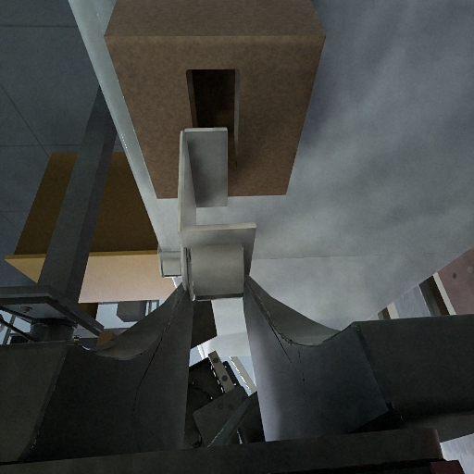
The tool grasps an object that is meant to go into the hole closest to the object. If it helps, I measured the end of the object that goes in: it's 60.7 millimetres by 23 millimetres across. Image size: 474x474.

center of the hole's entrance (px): [215, 127]
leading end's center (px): [207, 171]
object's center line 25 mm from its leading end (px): [208, 206]
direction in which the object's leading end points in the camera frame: [-0.08, -0.85, 0.52]
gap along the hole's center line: 12.7 mm
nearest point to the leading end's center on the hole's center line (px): [216, 143]
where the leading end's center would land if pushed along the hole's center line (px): [207, 155]
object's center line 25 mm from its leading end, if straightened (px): [207, 206]
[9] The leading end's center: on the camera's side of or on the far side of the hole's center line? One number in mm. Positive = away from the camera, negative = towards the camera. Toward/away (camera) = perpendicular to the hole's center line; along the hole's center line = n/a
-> 20.4
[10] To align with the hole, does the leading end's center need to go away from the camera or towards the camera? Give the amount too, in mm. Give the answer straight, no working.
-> 20.4 mm towards
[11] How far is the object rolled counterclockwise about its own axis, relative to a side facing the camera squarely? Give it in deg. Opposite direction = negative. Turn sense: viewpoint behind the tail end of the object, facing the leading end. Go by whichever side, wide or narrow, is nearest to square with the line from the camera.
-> 1.9
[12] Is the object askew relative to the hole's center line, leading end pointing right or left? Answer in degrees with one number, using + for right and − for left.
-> -1.1
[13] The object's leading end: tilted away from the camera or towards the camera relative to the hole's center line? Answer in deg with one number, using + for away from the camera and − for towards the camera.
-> 0.3
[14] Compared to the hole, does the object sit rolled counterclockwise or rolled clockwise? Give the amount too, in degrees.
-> 0.4 degrees clockwise
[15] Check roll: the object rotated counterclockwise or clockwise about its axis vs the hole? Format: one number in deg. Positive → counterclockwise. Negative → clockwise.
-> -0.4
